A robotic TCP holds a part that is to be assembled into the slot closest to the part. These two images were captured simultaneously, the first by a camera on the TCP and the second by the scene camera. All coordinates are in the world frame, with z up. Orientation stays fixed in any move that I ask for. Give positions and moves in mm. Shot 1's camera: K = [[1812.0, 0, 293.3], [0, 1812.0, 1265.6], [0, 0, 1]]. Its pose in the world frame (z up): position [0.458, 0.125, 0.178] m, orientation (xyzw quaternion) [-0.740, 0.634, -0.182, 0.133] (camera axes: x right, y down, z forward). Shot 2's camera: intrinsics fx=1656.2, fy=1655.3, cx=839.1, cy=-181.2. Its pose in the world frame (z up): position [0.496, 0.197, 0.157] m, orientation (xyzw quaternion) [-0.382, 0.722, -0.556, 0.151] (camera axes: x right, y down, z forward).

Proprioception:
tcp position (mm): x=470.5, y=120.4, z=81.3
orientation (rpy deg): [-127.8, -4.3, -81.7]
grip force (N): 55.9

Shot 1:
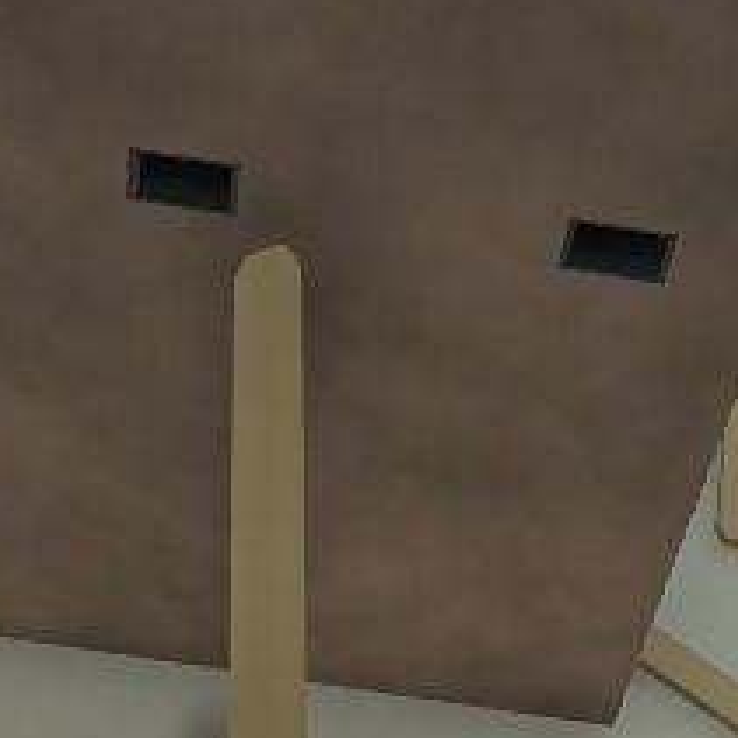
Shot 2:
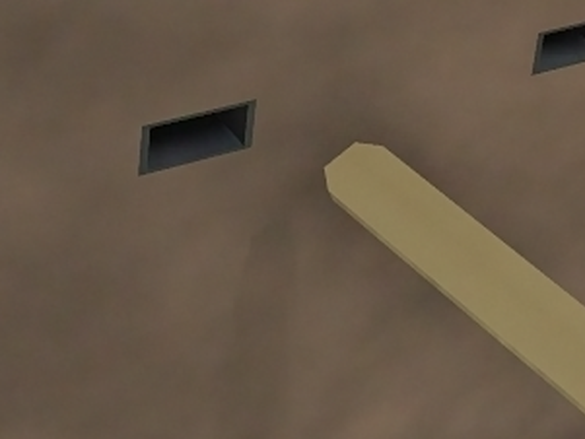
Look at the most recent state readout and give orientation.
[-127.8, -4.3, -81.7]
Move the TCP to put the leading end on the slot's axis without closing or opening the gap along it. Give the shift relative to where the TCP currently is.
x=-0.3, y=8.2, z=-0.5
